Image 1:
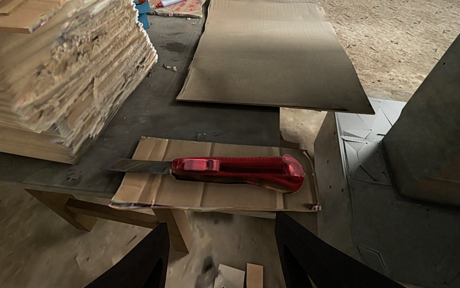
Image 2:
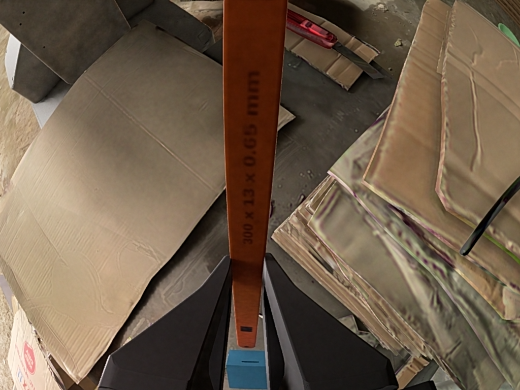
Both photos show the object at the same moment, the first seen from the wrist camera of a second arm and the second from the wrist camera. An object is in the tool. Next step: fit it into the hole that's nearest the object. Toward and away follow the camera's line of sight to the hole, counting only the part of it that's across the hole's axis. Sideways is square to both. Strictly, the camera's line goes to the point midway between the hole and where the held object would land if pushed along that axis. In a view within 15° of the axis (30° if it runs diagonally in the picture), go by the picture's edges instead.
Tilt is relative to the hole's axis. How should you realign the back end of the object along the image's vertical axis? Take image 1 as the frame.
Tilt it down
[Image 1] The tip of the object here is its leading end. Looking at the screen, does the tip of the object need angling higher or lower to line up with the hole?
Higher
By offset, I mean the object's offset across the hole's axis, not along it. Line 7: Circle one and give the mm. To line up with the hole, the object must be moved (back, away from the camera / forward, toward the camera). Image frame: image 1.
Forward, toward the camera, 2 mm
